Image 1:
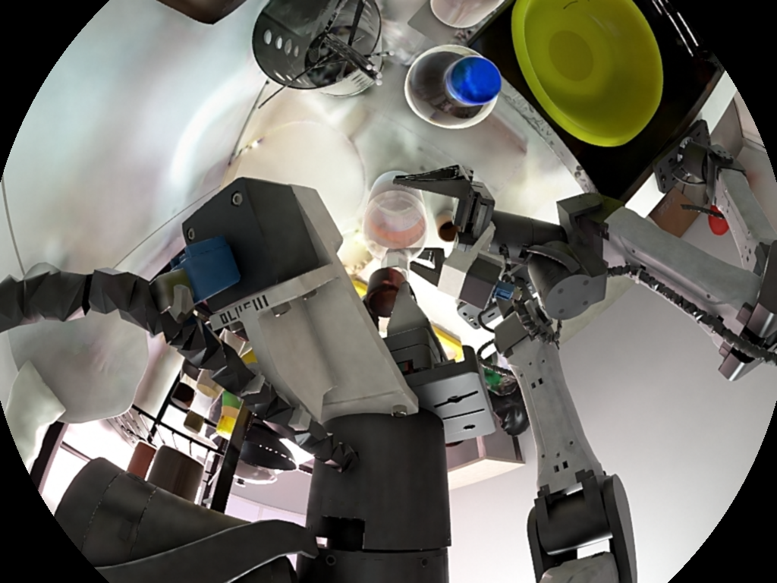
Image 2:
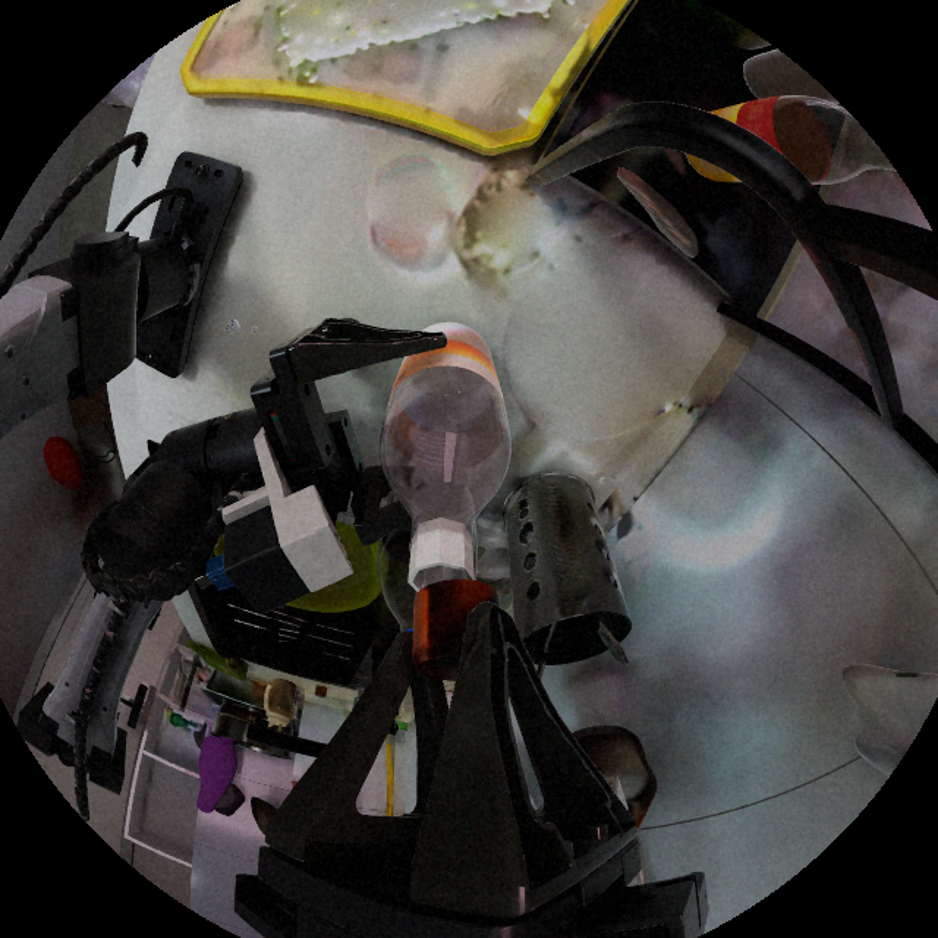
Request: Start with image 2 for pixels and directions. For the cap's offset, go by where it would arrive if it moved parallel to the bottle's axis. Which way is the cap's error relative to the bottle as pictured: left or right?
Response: Right
